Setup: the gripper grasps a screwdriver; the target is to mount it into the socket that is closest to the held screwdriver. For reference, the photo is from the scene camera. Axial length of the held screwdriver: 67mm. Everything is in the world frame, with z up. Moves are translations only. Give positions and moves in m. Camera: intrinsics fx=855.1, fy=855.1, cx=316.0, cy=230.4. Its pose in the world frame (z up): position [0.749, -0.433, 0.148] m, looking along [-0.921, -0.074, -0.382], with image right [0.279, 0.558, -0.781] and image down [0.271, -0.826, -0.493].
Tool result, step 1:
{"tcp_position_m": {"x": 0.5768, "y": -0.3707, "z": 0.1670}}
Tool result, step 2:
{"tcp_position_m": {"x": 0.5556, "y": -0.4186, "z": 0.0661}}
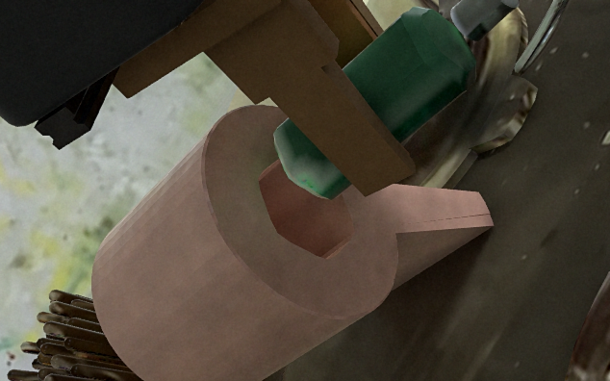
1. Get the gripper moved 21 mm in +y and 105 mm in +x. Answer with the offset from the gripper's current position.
{"x": 0.1050, "y": 0.0210, "z": 0.0000}
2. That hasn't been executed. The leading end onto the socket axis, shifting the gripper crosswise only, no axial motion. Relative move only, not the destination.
{"x": 0.0038, "y": -0.0031, "z": -0.0071}
